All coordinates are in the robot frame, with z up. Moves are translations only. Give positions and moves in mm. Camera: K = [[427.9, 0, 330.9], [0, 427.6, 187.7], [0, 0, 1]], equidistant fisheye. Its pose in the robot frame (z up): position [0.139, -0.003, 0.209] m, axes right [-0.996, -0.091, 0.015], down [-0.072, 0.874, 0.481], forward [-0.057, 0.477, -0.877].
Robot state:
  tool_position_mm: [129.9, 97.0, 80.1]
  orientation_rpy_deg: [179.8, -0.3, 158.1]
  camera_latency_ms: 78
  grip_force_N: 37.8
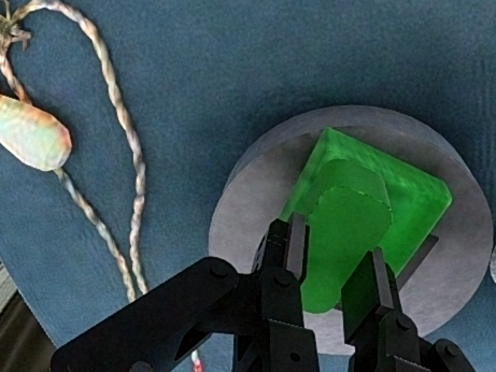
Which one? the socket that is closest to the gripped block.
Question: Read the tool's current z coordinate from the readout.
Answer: 80.1 mm
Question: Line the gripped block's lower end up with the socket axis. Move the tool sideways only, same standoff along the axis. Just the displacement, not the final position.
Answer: [-3.4, 35.4, 0.0]
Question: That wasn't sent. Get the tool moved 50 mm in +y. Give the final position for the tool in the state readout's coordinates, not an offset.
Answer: [129.9, 147.0, 80.1]
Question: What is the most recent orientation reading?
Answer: [179.8, -0.3, 158.1]
